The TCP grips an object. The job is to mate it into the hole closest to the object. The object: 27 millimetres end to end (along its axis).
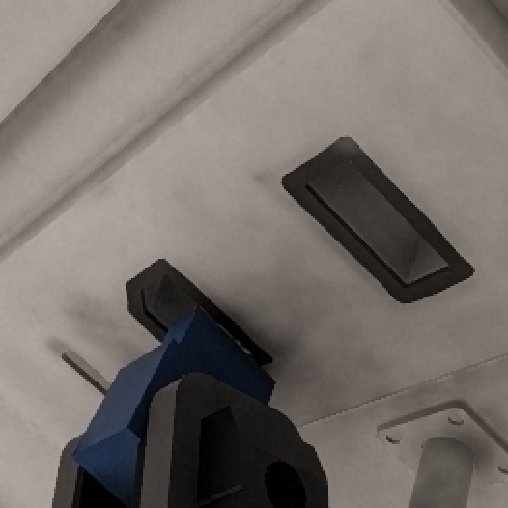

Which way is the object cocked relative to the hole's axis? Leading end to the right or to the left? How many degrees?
left, 1°
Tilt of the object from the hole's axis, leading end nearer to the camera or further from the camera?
further
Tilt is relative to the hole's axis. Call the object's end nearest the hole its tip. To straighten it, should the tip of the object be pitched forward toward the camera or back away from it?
The tip should be pitched forward toward the camera.
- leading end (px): (220, 354)
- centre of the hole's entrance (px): (188, 325)
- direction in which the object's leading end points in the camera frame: [0.32, -0.57, 0.76]
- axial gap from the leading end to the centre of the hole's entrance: 2.7 mm
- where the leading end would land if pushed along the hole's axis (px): (226, 341)
